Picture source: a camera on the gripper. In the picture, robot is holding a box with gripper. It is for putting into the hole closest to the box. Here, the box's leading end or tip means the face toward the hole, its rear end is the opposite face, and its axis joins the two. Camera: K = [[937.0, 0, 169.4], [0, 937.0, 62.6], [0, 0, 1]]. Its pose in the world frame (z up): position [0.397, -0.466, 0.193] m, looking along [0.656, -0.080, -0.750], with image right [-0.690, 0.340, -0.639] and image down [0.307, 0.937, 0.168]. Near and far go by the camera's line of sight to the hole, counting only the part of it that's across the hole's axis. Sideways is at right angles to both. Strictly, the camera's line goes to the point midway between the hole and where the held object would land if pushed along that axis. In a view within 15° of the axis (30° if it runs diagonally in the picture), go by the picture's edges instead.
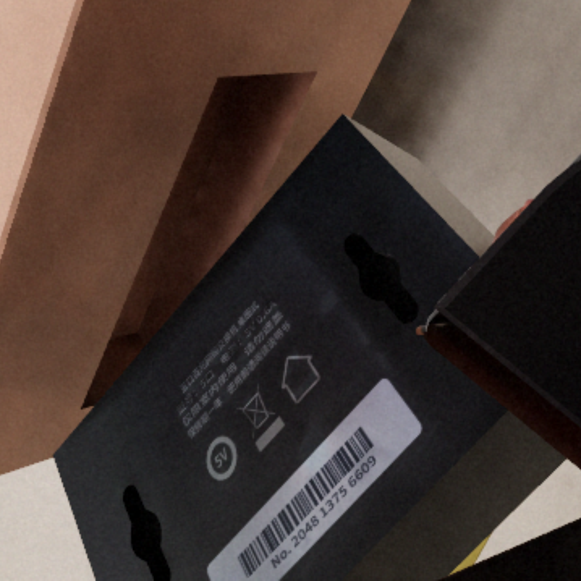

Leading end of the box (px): (233, 308)
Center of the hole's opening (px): (191, 251)
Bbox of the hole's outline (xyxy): [80, 71, 317, 409]
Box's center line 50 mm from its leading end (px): (389, 564)
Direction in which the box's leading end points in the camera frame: [-0.38, -0.51, 0.77]
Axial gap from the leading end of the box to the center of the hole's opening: 16 mm
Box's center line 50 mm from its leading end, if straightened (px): (428, 557)
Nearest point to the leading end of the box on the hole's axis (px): (238, 311)
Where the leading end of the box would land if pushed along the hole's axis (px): (186, 248)
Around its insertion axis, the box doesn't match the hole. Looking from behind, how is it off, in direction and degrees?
Clockwise by 22°
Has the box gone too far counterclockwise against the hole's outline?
No
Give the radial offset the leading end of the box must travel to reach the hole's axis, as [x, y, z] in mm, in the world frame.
[0.7, 1.1, -1.7]
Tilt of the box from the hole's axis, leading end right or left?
Right
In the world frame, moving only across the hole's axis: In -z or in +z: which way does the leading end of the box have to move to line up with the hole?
-z
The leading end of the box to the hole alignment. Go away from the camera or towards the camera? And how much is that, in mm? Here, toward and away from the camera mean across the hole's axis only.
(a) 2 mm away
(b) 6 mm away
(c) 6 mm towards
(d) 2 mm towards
a
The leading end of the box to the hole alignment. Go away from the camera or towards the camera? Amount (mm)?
Away, 2 mm
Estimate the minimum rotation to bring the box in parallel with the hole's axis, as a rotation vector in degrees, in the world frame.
[-9, -6, -3]
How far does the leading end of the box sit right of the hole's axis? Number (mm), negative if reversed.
0
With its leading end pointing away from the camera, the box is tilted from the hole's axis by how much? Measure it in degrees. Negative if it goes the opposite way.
10
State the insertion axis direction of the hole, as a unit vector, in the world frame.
[0.61, -0.75, -0.24]
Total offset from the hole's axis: 2 mm
